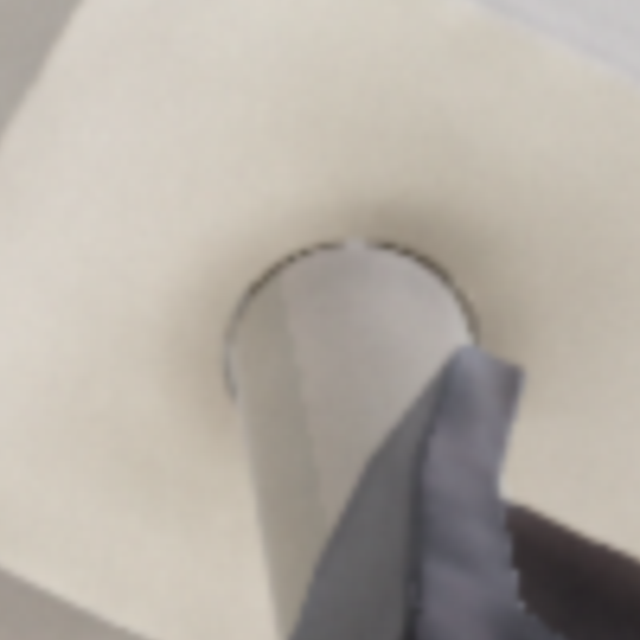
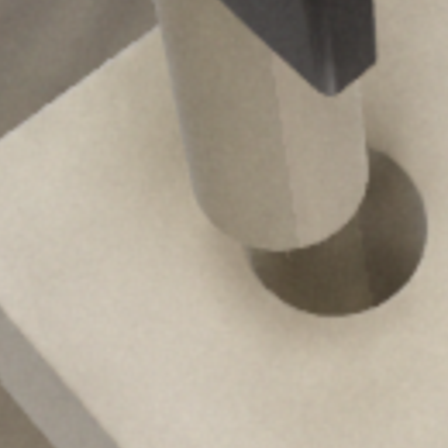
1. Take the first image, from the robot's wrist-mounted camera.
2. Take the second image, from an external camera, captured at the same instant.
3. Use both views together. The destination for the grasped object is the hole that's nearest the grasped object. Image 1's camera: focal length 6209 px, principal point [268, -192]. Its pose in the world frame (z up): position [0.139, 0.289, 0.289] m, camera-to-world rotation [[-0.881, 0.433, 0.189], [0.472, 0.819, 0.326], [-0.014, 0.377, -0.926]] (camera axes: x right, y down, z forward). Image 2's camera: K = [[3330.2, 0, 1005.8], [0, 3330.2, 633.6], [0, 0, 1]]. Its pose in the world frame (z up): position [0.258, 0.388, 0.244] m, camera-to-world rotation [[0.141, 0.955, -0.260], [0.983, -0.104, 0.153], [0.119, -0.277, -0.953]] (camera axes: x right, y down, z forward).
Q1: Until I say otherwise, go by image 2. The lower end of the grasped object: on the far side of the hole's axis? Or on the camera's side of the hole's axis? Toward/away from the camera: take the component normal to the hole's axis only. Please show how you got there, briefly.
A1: Image 2: leading end at [280, 177], hole at [335, 227]
Image 1: leading end at [349, 348], hole at [354, 356]
Let g be the gap along the axis, d the offset away from image 2's camera, and s the offset to the right in image 2
s ≈ -2.2 mm
In image 2 it looks 2.8 mm out along the axis: 0.4 g + 0.92 d + 0.01 s = 2.8
In image 1 it looks -0.3 mm out along the axis: 0.46 g - 0.49 d + 0.74 s = -0.3
Solving: g = 4.2 mm, d = 1.2 mm
=> Far side

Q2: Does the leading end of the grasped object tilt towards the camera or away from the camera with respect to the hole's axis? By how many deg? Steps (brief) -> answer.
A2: If it were straight, the grasped object would be seen about 24° from end-on
It's seen about 29° from end-on
Its back end leans 29 - 24 = 5° away from the camera, so its leading end points towards the camera
=> 5° towards
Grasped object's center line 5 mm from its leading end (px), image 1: [362, 409]
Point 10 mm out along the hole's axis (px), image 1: [354, 485]
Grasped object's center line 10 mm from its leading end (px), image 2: [264, 72]
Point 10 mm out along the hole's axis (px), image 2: [320, 145]
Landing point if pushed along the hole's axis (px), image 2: [287, 212]
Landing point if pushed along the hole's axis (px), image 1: [349, 294]

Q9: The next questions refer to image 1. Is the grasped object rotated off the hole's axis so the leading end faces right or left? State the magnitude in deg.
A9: 5° left

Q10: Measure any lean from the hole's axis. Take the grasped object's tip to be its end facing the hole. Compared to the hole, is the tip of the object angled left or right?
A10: Left.
